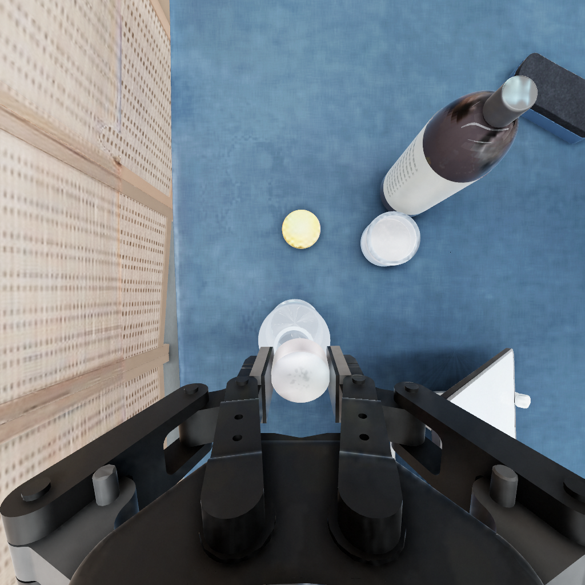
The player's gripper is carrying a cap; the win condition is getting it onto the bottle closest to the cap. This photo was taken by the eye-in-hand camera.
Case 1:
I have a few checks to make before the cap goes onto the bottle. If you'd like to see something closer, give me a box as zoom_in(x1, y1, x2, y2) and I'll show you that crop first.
zoom_in(250, 280, 390, 420)
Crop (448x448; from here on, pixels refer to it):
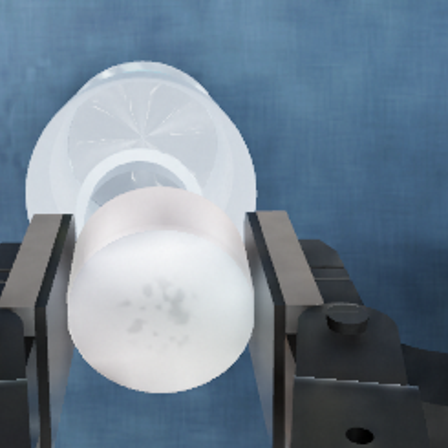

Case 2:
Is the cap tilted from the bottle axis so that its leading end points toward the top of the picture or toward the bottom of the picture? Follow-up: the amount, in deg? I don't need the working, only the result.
up, 15 deg

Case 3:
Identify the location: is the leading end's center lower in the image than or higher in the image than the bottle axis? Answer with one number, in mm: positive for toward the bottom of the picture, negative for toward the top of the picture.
-3.6

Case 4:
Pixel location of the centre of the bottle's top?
(140, 213)

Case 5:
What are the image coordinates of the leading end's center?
(159, 265)

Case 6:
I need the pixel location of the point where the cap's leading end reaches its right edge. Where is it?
(246, 266)

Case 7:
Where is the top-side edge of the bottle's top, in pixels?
(140, 147)

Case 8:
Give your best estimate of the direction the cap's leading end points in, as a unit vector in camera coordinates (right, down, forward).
[0.01, -0.28, 0.96]

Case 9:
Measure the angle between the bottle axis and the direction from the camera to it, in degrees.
12 deg

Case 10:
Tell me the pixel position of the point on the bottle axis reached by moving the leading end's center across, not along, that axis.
(137, 286)

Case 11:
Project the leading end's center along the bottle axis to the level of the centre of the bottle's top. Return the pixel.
(156, 198)
